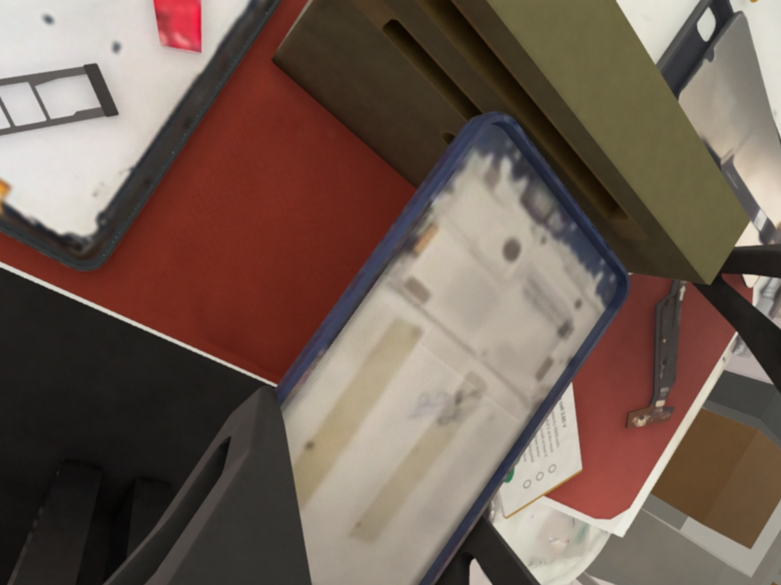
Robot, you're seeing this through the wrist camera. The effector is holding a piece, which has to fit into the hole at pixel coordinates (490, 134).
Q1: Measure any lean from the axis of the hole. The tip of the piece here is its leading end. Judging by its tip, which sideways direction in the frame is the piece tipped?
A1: Right
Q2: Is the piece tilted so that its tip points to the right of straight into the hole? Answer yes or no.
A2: yes
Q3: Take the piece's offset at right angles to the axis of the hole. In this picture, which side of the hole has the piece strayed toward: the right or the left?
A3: It has strayed toward the right.
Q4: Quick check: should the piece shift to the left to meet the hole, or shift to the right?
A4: It should shift to the left.
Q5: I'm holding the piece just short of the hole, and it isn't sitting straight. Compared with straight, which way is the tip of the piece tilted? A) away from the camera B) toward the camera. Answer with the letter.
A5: A
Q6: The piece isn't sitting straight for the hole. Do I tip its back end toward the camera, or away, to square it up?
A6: Away
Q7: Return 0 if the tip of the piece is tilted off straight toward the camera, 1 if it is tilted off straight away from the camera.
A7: 1
